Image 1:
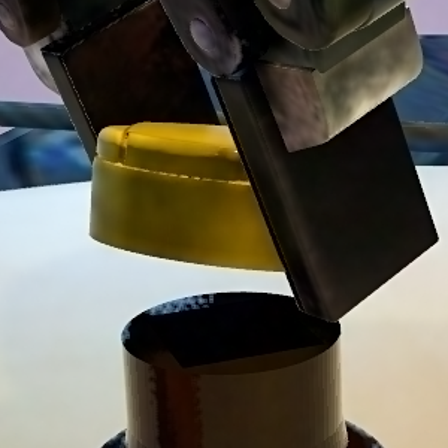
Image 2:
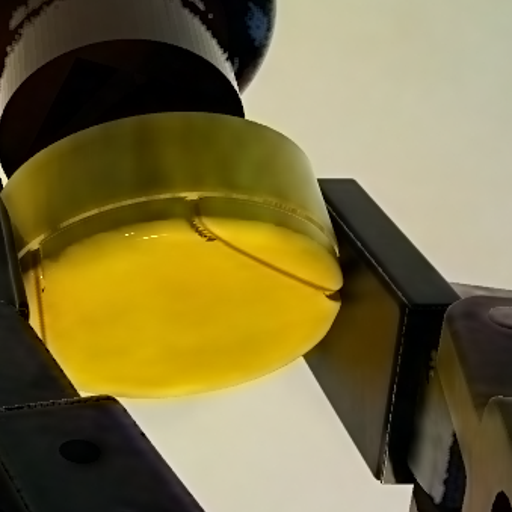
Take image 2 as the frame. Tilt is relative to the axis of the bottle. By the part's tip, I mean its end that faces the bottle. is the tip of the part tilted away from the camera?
no
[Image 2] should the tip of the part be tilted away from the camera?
yes
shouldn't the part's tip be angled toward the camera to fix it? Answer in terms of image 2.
no
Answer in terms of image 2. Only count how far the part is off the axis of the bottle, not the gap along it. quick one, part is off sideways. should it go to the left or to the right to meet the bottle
to the left
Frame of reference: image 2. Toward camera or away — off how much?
2.1 mm away from the camera.
